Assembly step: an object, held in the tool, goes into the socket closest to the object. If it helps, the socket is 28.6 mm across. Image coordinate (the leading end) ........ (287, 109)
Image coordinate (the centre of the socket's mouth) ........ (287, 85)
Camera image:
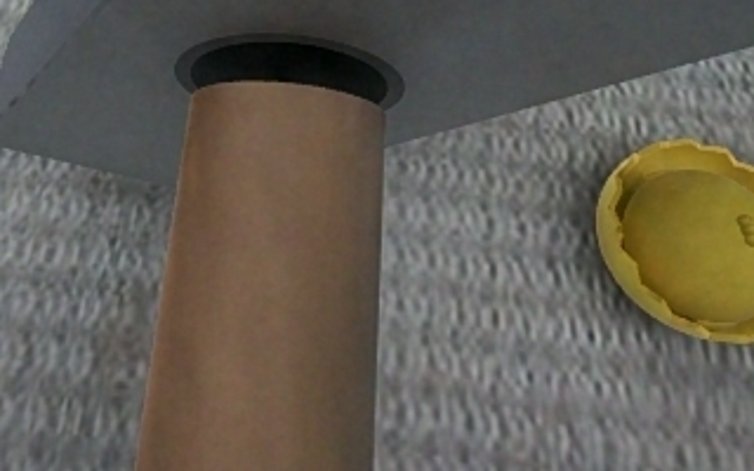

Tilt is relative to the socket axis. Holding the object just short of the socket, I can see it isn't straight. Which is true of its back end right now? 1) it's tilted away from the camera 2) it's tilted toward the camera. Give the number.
1
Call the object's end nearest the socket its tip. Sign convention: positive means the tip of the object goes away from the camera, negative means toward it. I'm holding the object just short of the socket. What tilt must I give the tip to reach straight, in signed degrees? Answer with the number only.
6
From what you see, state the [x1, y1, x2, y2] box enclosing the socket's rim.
[190, 41, 387, 119]
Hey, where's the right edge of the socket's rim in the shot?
(386, 94)
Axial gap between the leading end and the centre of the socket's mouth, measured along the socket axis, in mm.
4 mm
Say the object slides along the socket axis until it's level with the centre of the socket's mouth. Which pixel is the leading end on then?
(289, 85)
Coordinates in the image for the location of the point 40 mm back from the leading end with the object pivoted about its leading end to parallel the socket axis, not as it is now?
(258, 438)
